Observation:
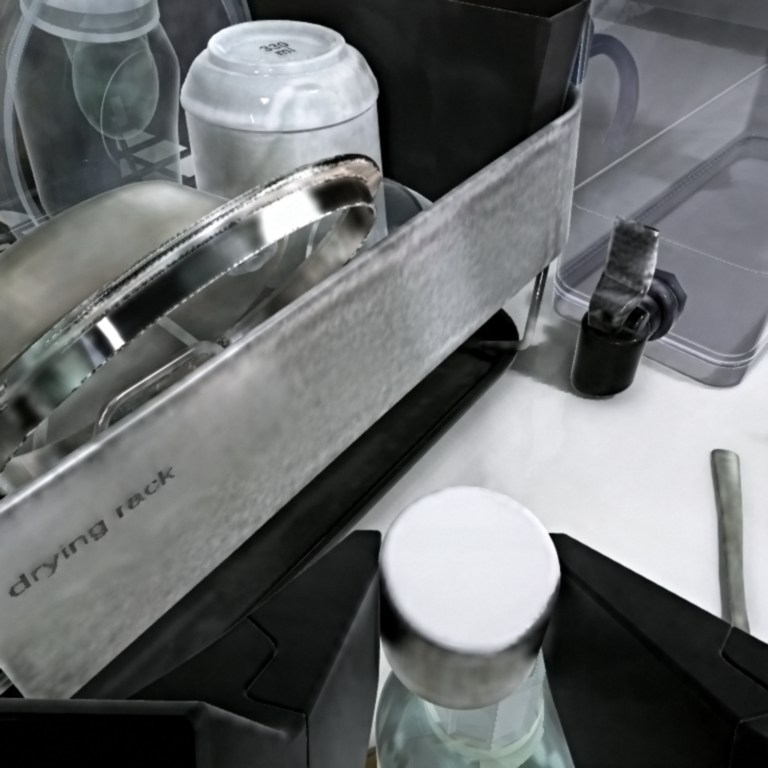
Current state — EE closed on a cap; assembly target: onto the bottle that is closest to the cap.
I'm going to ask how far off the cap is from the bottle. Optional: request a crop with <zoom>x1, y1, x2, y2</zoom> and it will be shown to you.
<zoom>270, 458, 580, 768</zoom>
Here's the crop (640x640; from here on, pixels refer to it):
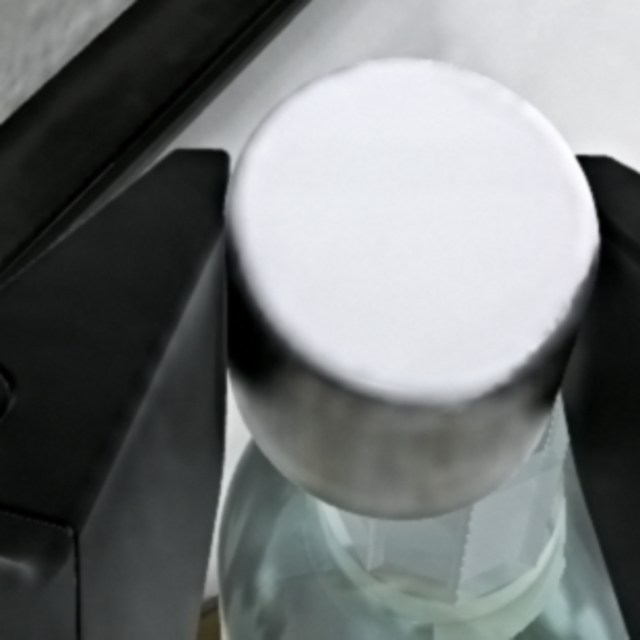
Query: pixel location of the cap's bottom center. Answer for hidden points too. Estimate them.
(390, 350)
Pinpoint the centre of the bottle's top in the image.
(458, 377)
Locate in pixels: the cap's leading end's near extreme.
(366, 519)
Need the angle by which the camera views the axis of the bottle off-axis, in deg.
29
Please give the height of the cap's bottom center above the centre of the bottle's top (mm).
3.6
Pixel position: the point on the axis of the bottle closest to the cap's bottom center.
(462, 351)
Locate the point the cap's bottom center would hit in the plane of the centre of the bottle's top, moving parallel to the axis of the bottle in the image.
(388, 376)
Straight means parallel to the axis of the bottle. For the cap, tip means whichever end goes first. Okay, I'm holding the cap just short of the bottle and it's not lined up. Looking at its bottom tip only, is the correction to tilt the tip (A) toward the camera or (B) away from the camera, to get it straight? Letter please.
A
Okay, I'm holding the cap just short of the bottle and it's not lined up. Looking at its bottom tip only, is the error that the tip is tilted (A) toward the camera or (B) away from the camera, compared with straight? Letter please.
B
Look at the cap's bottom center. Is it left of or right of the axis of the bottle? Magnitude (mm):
5.0 mm left
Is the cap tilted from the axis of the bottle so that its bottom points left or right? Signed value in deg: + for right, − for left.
-2
